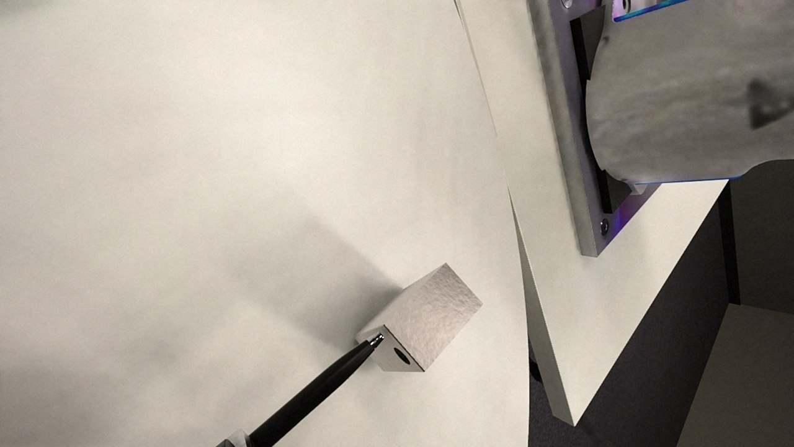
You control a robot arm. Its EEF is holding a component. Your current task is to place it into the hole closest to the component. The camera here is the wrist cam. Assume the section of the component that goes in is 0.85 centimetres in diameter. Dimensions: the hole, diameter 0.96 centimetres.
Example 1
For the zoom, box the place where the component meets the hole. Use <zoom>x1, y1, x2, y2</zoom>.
<zoom>310, 250, 430, 370</zoom>
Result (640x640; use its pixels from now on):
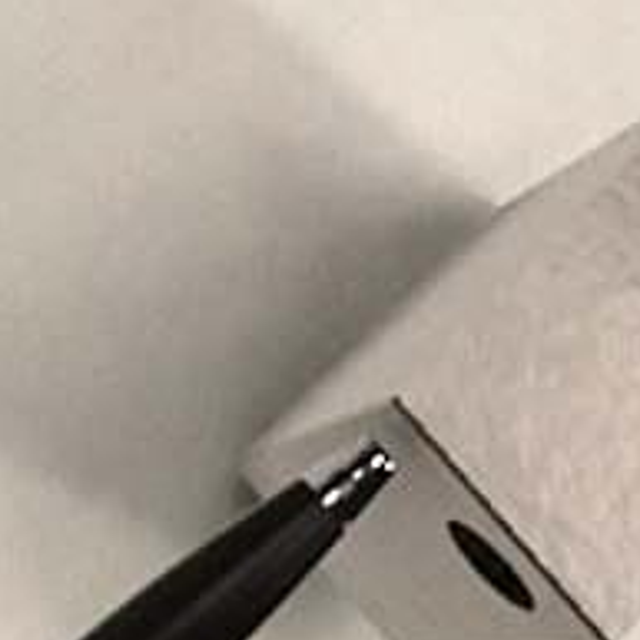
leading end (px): [382, 452]
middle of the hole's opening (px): [490, 565]
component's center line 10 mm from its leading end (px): [281, 540]
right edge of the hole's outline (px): [533, 611]
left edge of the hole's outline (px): [448, 520]
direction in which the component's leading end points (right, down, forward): [0.75, -0.55, 0.37]
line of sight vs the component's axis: 81°
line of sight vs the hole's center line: 76°
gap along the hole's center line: 1.5 mm
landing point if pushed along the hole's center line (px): [395, 439]
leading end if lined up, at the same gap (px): [477, 579]

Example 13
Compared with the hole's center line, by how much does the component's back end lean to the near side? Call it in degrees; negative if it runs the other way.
-5

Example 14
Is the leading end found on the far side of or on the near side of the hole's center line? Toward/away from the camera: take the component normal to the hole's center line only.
near side

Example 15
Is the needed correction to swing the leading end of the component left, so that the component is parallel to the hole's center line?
yes

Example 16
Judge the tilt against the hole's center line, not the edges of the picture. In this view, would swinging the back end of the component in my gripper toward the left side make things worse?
Yes
